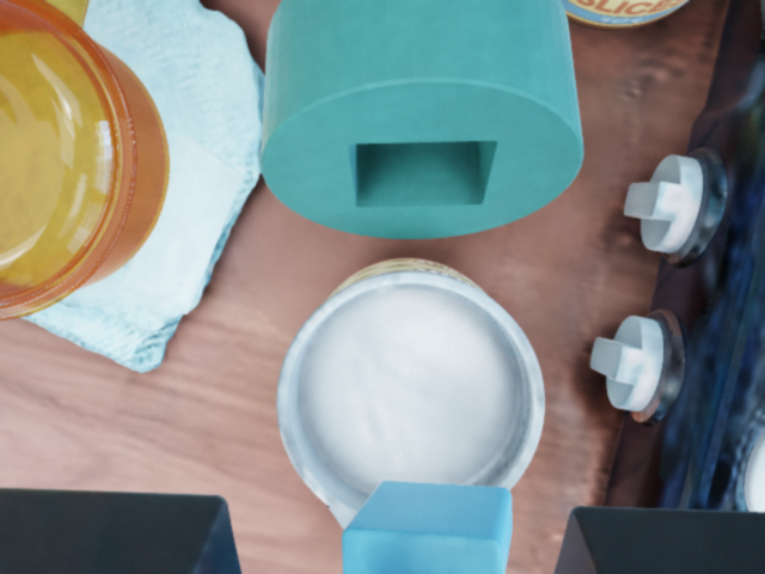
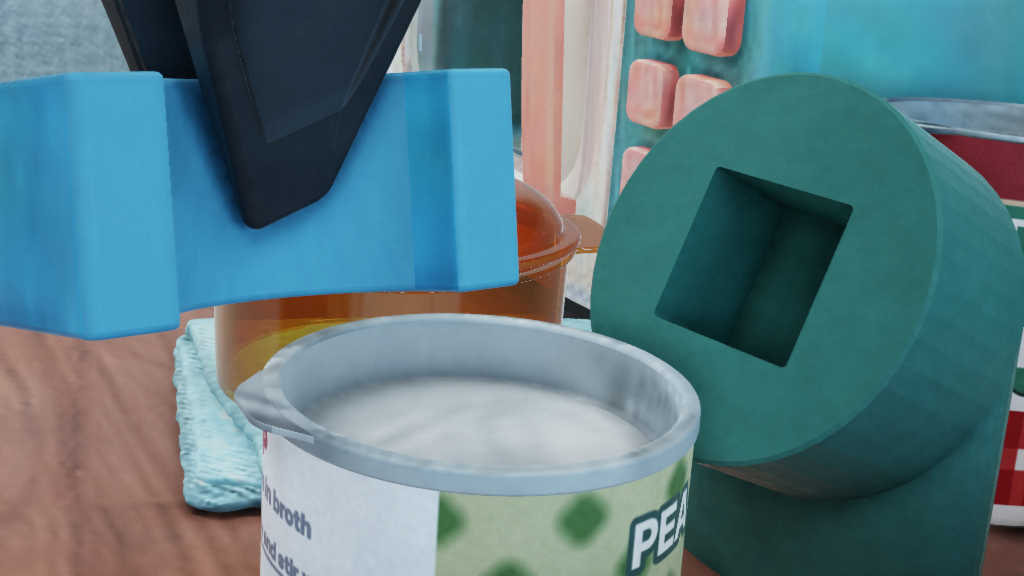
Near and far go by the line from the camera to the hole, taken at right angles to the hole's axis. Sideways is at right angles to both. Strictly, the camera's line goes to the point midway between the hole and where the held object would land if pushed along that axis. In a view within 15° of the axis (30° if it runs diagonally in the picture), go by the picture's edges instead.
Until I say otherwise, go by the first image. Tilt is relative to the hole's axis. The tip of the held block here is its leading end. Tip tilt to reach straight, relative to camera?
23° away from the camera.

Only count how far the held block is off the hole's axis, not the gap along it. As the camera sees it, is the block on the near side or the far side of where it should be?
the far side

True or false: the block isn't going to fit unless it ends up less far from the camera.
True
